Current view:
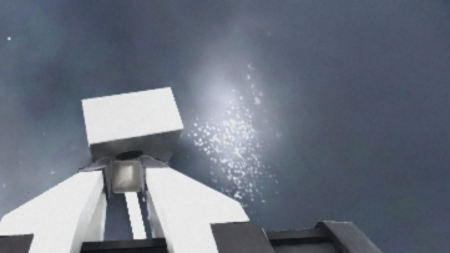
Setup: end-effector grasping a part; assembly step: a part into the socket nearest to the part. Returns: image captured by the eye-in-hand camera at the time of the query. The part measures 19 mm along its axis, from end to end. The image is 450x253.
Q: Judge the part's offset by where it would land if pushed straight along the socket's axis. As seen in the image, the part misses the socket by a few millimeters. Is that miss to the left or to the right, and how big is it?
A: To the left, 3 mm
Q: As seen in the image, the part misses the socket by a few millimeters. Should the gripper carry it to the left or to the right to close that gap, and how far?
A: To the right, 3 mm
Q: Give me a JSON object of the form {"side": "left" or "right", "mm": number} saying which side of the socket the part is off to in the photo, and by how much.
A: {"side": "left", "mm": 3}
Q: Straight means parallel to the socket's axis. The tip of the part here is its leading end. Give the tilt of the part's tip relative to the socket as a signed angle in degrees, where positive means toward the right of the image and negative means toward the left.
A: +9°
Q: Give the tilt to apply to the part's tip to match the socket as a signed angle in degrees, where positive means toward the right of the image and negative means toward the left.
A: -9°
